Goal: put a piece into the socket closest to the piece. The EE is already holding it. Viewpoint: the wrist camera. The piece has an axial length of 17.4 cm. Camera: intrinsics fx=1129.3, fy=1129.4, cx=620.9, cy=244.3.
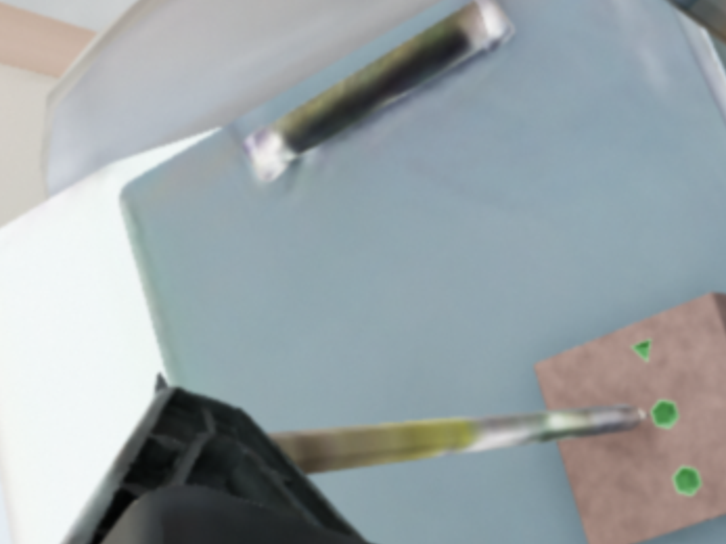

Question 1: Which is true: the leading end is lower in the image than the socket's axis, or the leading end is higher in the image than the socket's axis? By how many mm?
0 mm
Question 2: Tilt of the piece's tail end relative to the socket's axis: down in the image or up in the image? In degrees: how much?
0°
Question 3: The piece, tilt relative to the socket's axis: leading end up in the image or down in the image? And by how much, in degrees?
0°
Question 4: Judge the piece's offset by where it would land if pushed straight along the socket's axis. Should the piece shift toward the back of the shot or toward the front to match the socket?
Toward the front
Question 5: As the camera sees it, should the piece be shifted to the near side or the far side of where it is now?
the near side
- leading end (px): [648, 415]
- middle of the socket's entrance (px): [664, 414]
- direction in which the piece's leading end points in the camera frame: [0.40, 0.10, 0.91]
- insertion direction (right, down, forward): [0.40, 0.09, 0.91]
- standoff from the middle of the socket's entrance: 8 mm
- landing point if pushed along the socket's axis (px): [659, 413]
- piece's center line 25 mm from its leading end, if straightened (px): [612, 419]
